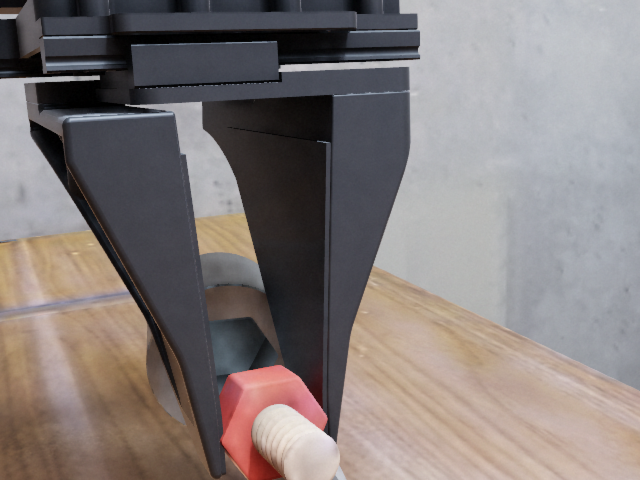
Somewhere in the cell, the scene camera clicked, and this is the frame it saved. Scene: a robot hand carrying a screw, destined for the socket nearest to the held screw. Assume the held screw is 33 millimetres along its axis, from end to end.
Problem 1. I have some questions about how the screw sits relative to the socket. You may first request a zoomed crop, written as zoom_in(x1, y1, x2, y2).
zoom_in(140, 240, 380, 480)
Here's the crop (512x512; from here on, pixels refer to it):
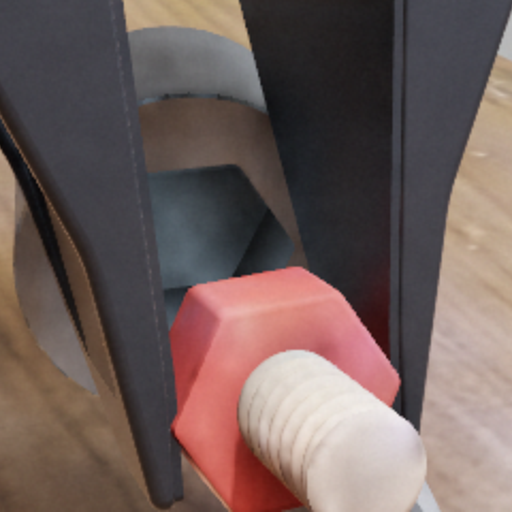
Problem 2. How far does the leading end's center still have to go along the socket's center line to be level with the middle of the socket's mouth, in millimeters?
31.6 mm
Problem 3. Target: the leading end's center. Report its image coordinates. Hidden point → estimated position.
(251, 371)
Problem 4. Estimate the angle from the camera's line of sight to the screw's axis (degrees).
26°
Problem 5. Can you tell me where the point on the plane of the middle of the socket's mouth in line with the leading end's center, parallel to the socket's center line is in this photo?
(219, 265)
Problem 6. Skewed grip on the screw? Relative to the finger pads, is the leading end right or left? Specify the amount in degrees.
0°
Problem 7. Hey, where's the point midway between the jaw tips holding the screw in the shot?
(262, 457)
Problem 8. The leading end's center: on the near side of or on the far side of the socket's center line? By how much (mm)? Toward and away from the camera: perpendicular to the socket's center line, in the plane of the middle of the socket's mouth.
Far side, 2.0 mm
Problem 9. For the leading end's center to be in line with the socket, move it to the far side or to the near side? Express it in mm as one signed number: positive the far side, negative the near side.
-2.0
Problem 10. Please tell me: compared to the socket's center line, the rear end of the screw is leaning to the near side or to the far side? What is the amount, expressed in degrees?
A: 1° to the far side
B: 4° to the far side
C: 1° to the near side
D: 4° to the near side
D
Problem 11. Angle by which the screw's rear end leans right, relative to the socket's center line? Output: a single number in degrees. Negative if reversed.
13
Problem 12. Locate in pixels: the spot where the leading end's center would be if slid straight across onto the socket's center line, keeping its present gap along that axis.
(214, 365)
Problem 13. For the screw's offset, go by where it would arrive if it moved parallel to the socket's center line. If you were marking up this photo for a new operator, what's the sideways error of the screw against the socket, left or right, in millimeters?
Right, 3.6 mm
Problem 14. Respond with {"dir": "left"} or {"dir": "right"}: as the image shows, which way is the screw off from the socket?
{"dir": "right"}
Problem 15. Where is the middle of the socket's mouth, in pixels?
(188, 259)
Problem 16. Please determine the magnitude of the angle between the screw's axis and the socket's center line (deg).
14°
